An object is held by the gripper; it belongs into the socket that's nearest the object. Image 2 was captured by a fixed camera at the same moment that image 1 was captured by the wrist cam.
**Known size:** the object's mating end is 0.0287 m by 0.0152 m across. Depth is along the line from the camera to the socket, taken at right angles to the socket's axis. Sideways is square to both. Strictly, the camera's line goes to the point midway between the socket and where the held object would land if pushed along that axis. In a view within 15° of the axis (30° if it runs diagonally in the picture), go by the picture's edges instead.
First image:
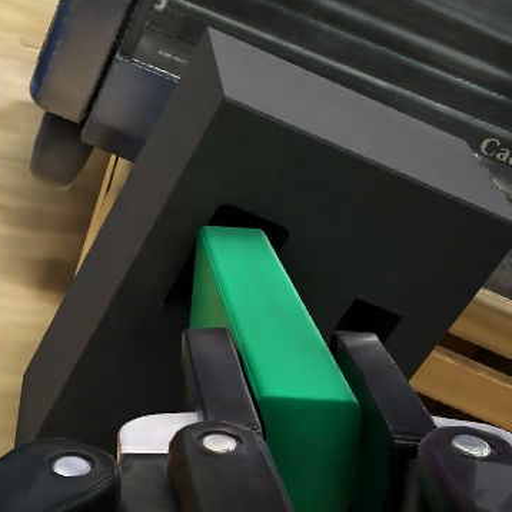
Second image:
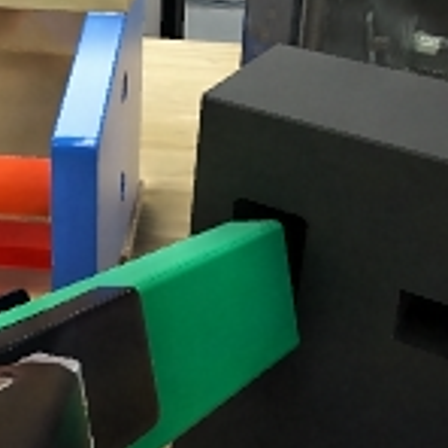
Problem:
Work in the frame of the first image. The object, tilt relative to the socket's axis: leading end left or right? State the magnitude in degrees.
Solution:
left, 3 degrees
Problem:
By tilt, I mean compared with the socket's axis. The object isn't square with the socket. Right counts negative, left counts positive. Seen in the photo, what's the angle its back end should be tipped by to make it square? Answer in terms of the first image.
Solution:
3°
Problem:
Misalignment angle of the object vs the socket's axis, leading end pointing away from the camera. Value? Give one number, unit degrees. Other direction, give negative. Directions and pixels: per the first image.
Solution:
13
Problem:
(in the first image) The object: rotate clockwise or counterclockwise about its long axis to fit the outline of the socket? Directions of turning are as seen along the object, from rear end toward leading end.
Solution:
clockwise
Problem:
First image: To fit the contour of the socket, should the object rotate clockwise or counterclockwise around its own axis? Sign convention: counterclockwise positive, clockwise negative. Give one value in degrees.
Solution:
-21
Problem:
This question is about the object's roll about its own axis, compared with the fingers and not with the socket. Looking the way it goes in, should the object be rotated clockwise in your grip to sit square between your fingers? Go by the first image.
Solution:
No
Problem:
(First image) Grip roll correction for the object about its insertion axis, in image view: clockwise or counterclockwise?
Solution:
counterclockwise
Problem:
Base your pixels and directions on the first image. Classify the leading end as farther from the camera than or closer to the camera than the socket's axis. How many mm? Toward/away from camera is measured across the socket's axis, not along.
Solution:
farther, 2.4 mm
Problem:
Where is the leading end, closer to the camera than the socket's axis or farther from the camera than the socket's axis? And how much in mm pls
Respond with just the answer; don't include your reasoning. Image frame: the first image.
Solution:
farther, 2.4 mm
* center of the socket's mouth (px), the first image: (224, 270)
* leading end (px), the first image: (226, 287)
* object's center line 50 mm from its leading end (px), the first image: (257, 376)
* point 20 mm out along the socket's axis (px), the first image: (232, 319)
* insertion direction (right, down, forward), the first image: [0.05, -0.49, 0.87]
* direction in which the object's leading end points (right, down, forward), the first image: [0.05, -0.27, 0.96]
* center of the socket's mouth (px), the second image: (263, 266)
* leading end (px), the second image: (261, 283)
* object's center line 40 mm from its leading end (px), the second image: (168, 335)
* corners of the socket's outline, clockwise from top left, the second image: (234, 195), (308, 219), (291, 337), (222, 310)
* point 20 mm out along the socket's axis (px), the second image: (226, 310)
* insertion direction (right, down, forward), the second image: [0.51, -0.28, 0.81]
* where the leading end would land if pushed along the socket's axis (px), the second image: (267, 276)
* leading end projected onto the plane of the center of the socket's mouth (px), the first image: (224, 278)
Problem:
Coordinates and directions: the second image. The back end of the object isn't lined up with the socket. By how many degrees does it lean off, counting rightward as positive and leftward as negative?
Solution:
-10°
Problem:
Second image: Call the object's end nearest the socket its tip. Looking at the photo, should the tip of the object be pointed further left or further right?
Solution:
It should be pointed further left.
